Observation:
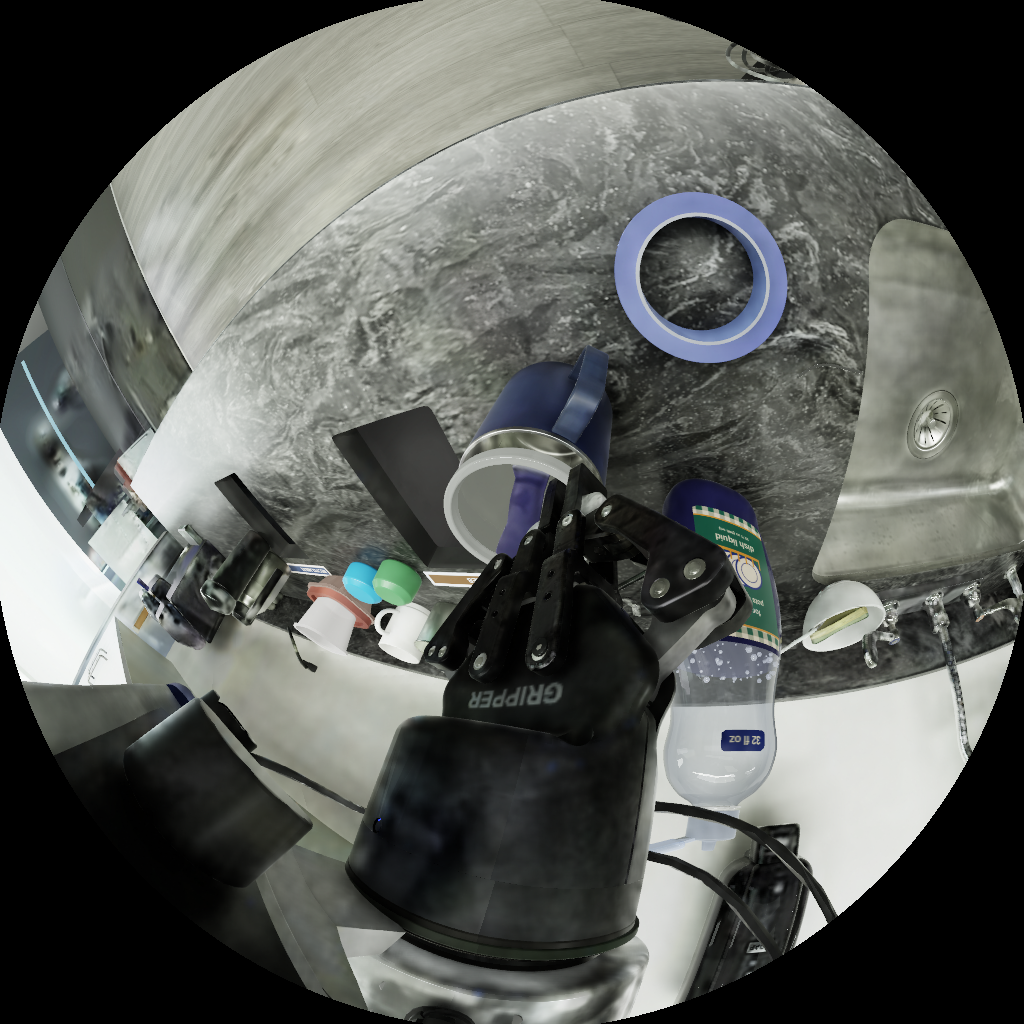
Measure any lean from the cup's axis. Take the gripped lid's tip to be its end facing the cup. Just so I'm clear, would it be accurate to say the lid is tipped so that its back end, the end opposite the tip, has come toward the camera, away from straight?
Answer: Yes
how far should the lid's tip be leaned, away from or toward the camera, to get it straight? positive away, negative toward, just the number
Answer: -5°
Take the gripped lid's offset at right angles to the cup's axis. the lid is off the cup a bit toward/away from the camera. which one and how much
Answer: away, 6.2 mm
